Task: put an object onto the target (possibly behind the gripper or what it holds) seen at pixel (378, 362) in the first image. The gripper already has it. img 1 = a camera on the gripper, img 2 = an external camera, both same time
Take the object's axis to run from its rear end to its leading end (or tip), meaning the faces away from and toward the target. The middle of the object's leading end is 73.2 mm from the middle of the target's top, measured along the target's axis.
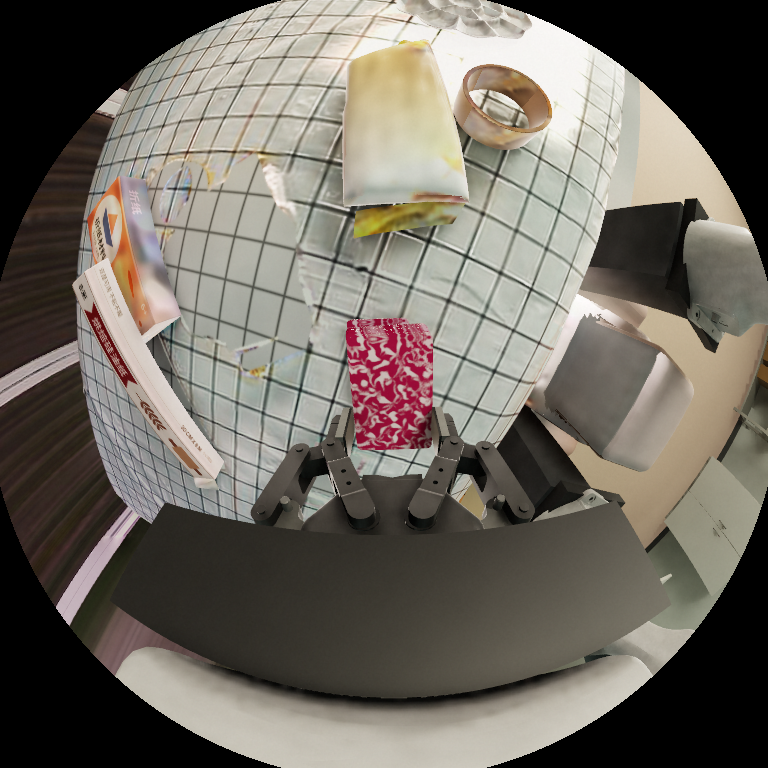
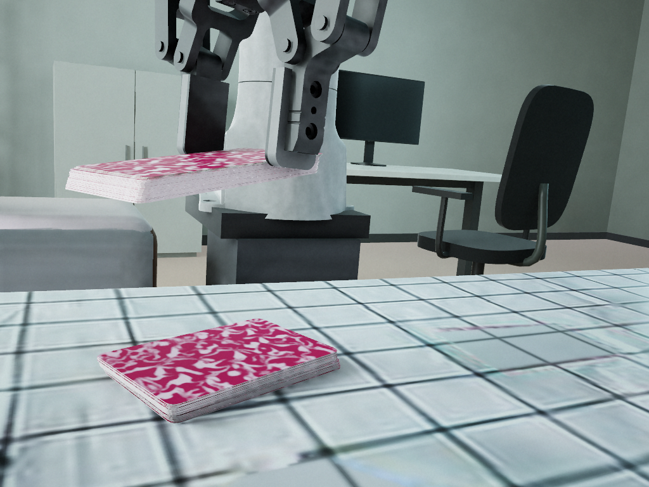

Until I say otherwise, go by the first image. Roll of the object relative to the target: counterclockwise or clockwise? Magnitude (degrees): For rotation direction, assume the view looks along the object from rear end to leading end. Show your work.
Across its leading end, its midline runs from [351, 387] to [429, 383]
Matched to the target, that would run from [351, 386] to [429, 384]
So it's rolled about 1° counterclockwise
Final answer: 1 degree counterclockwise
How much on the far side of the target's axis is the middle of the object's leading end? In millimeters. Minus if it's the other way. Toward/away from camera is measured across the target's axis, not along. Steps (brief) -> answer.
The first image: leading end at [390, 385], target at [378, 362]
The second image: leading end at [198, 180], target at [224, 352]
Let g be the gap along the axis, d the offset away from the first image's camera, and s the offset to the right in the first image
s ≈ 11.5 mm
In the first image it looks 15.1 mm out along the axis: 0.33 g + 0.94 d - 0.06 s = 15.1
In the second image it looks 70.2 mm out along the axis: 0.93 g + 0.18 d + 0.32 s = 70.2
Solving: g = 73.3 mm, d = -8.9 mm
Final answer: -8.9
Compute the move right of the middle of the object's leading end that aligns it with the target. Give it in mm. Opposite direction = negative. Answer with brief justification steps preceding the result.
Leading end at [390, 385], target at [378, 362]
Gap along the axis ≈ 73.2 mm
Pushed straight on, it lands at [391, 355]
Its miss has a component of 11.7 px right
Scale that way ≈ 1.01 px/mm
Offset = 11.7 / 1.01 = 11.6 mm
Final answer: -11.6
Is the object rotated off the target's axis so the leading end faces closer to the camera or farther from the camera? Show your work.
If it were straight, the object would be seen about 24° from end-on
It's seen about 17° from end-on
Its rear end leans 24 - 17 = 7° closer to the camera, so its leading end points farther from the camera
Final answer: farther
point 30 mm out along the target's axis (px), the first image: [377, 373]
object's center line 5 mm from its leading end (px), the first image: [390, 387]
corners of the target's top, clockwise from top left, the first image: [345, 320], [407, 317], [409, 401], [353, 403]
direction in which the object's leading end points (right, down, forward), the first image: [0.03, -0.28, 0.96]
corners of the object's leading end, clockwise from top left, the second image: [61, 188], [236, 164], [321, 172], [139, 204]
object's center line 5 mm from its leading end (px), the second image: [197, 167]
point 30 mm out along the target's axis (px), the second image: [226, 285]
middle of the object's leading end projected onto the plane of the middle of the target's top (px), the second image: [192, 347]
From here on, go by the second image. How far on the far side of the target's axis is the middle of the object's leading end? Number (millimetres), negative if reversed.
6.0
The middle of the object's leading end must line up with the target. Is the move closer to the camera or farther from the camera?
closer
